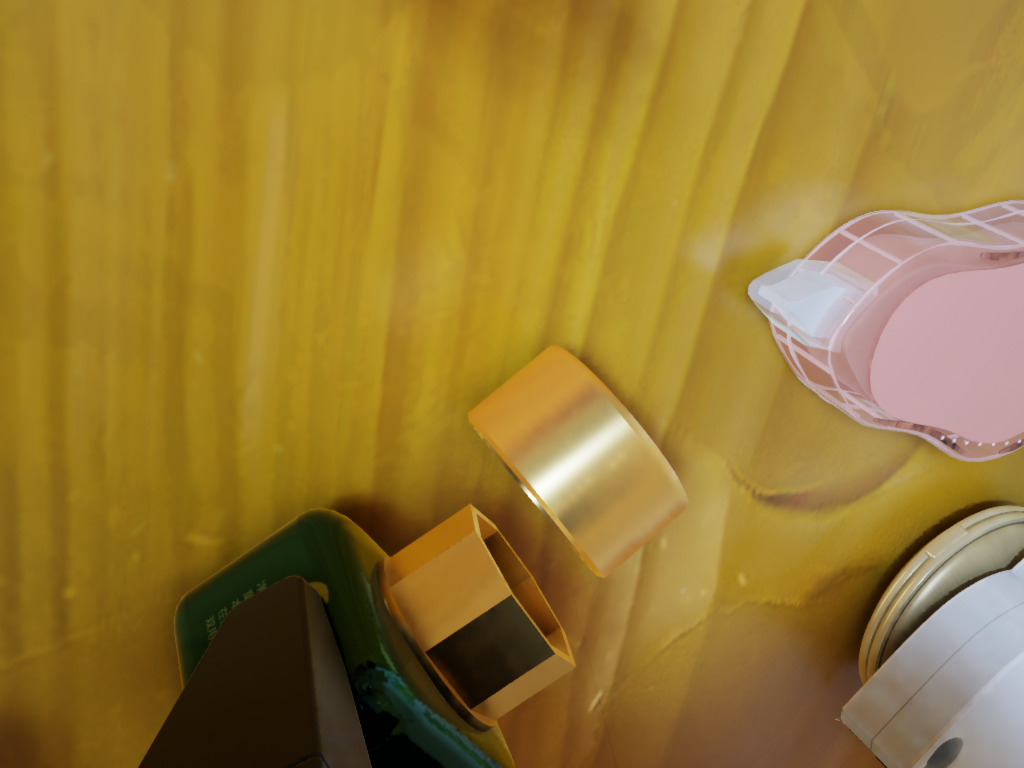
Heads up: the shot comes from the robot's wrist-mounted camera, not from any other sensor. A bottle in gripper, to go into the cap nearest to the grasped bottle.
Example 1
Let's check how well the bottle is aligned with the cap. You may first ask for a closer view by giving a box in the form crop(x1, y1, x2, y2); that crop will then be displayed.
crop(370, 238, 900, 768)
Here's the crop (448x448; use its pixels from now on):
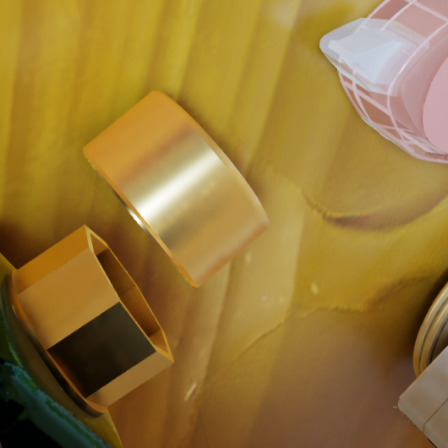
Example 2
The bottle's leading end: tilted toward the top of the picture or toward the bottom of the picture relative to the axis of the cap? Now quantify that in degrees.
down, 5°
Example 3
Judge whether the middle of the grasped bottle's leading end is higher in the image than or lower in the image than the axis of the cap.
lower
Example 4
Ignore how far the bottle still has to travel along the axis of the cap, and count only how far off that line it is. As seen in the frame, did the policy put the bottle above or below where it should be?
Below
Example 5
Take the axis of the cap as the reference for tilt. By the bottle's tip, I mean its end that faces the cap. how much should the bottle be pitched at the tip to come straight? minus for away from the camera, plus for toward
-5°
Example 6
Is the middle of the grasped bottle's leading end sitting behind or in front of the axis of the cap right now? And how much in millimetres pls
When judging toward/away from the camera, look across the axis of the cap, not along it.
Can't tell exactly from this view: somewhere between 16.0 mm in front and 5.0 mm behind. A closer look or another angle would help.
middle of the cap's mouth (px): [137, 219]
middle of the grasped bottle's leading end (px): [130, 291]
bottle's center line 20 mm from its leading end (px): [26, 362]
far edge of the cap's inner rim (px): [137, 222]
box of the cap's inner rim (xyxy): [87, 158, 188, 281]
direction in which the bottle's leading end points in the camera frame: [0.82, -0.57, -0.02]
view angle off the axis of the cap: 89°
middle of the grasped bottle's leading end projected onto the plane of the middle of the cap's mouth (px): [170, 258]
